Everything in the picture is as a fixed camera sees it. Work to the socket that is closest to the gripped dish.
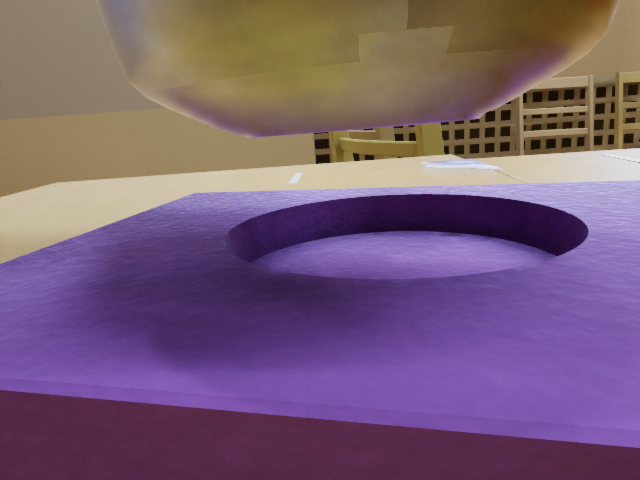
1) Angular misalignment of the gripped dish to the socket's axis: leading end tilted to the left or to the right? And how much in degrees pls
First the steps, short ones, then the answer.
Leading end at (360, 128)
20 mm back along its center line: (353, 19)
If it were straight, that would be at (355, 19)
The difference has a component of 2.7 px to the left
At about 5.32 px/mm, that's 2.7 / 5.32 = 0.5 mm
Its top leans asin(0.5 / 20) = 1° that way, so its leading end points to the right
Answer: 1° right
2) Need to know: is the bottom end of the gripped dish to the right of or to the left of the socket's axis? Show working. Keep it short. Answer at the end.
Leading end at (360, 128), socket at (395, 223)
Gap along the axis ≈ 24.9 mm
Pushed straight in, it lands at (366, 248)
Its miss has a component of 29.9 px to the left
Scale that way ≈ 4.35 px/mm
Offset = 29.9 / 4.35 = 6.9 mm
Answer: Left
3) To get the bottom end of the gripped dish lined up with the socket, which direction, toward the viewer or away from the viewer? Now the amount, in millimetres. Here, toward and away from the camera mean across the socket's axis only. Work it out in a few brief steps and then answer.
Leading end at (360, 128), socket at (395, 223)
Gap along the axis ≈ 24.9 mm
Pushed straight in, it lands at (366, 248)
Its miss has a component of 23.6 px toward the viewer
Scale that way ≈ 1.08 px/mm
Offset = 23.6 / 1.08 = 21.9 mm
Answer: 21.9 mm away
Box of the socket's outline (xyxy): [224, 194, 588, 278]
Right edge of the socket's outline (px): (575, 216)
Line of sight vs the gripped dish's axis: 88°
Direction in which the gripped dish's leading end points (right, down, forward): [0.09, 0.96, 0.25]
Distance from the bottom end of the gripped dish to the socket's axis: 22.9 mm
